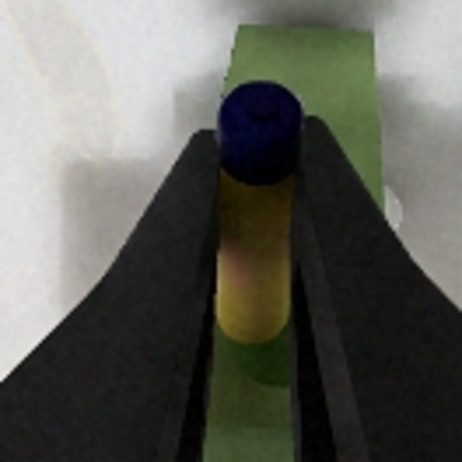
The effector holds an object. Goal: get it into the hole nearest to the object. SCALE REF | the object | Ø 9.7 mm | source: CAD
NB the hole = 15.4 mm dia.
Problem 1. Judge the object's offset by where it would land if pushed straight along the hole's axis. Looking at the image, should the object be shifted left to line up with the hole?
No
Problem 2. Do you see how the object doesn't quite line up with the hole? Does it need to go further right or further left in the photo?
It needs to go further right.
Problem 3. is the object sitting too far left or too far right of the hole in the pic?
too far left
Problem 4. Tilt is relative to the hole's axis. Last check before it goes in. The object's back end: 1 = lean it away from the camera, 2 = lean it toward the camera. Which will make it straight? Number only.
1
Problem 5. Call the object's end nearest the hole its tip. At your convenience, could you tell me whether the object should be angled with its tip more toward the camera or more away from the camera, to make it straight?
Toward
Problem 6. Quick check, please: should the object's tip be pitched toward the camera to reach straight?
Yes
